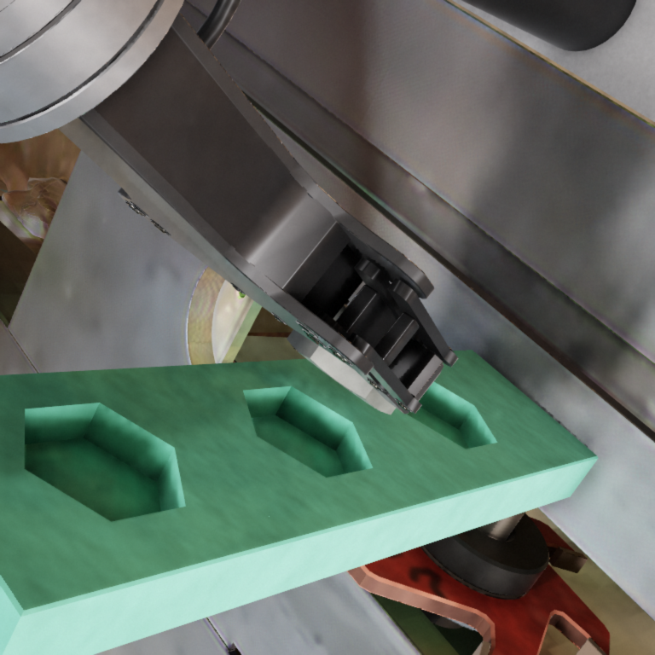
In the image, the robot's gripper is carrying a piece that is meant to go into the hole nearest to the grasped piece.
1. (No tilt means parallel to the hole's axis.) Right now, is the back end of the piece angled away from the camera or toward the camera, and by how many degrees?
Away from the camera, 22 degrees

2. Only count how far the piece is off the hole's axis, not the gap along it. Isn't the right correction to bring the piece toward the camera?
Yes

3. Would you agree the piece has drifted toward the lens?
No

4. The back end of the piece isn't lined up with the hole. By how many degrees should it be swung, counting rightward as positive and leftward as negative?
-6°

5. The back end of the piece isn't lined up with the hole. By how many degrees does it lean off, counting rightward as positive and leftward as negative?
+6°

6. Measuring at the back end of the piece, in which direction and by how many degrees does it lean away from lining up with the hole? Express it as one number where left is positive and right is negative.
-6°
